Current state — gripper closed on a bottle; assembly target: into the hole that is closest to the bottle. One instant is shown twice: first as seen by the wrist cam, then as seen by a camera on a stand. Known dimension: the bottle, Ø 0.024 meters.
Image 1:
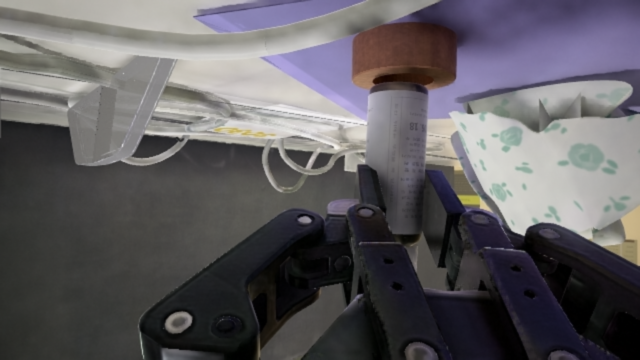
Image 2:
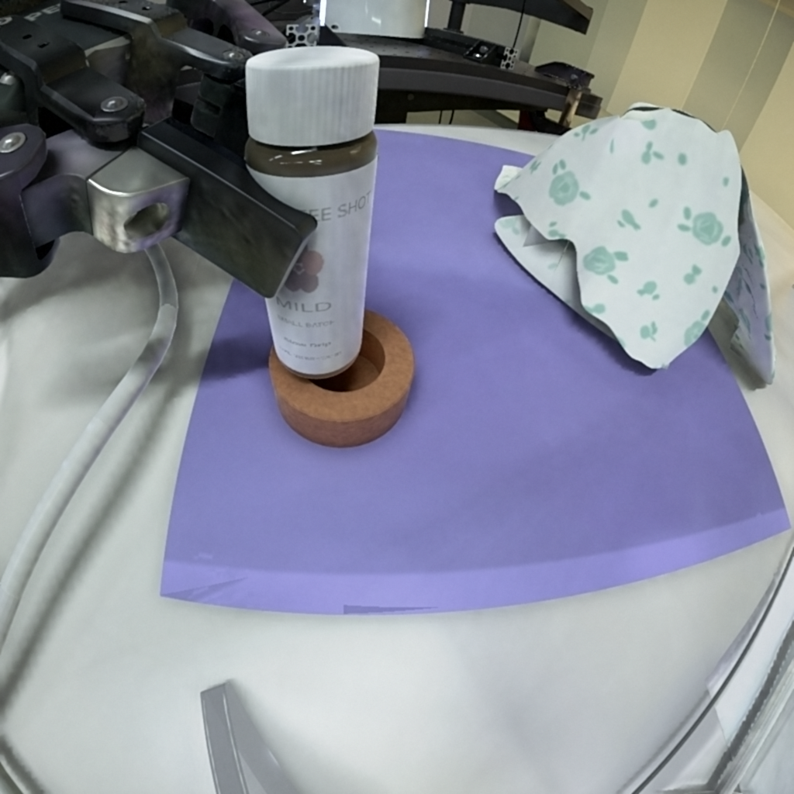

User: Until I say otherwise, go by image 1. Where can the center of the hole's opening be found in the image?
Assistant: (402, 81)

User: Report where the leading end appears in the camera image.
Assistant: (398, 87)

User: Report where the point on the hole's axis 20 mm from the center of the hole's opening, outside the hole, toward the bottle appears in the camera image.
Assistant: (401, 128)

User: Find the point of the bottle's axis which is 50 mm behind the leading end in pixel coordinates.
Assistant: (392, 211)

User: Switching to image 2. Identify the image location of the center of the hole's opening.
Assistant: (342, 356)

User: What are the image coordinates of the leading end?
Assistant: (318, 346)

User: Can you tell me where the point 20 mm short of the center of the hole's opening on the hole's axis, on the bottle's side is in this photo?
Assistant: (343, 306)

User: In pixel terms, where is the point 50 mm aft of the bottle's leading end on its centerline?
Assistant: (311, 185)

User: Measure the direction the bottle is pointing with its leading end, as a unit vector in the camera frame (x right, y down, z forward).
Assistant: [-0.12, 0.52, 0.85]

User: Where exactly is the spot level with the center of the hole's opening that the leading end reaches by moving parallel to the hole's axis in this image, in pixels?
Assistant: (319, 356)

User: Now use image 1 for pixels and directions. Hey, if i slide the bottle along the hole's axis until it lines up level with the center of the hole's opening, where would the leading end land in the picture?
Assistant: (398, 77)

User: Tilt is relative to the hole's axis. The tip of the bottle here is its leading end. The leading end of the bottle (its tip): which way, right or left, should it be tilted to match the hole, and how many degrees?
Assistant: Left, 2°

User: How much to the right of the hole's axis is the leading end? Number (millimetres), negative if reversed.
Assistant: -1.6

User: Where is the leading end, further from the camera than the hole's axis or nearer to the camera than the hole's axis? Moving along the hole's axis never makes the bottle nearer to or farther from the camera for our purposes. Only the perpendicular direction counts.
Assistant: Nearer

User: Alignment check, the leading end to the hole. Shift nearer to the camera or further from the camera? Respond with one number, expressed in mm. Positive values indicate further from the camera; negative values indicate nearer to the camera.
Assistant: 6.5

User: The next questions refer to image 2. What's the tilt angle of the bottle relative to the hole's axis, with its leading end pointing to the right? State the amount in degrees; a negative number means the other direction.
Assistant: 1
